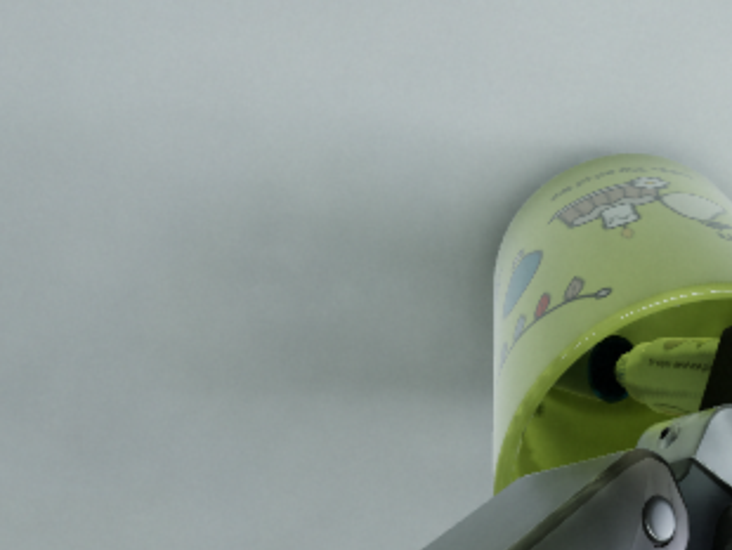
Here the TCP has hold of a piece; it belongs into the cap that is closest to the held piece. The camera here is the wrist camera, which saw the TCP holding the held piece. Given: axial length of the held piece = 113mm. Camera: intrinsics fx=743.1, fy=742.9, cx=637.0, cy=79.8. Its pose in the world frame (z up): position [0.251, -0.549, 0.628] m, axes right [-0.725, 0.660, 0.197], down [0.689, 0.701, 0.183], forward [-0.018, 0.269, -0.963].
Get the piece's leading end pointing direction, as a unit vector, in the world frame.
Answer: [0.53, 0.08, -0.84]
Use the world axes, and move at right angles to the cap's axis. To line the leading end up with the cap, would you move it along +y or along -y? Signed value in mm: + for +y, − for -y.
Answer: 2.5
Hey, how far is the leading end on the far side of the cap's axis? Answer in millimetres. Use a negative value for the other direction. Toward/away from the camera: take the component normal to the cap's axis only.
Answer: -2.8
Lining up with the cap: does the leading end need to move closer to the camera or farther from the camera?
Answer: Farther
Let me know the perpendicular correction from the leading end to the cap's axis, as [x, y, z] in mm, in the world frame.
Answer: [-1.2, 2.5, -0.8]
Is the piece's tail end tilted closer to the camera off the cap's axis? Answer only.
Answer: Yes
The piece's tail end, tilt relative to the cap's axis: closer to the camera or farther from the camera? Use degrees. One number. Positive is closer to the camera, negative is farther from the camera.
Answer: 5
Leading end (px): (616, 369)
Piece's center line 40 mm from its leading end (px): (701, 378)
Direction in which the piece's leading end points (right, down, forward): [-0.50, 0.26, 0.82]
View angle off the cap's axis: 34°
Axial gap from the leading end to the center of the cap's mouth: 5.6 mm
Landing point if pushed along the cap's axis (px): (605, 367)
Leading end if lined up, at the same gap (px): (625, 369)
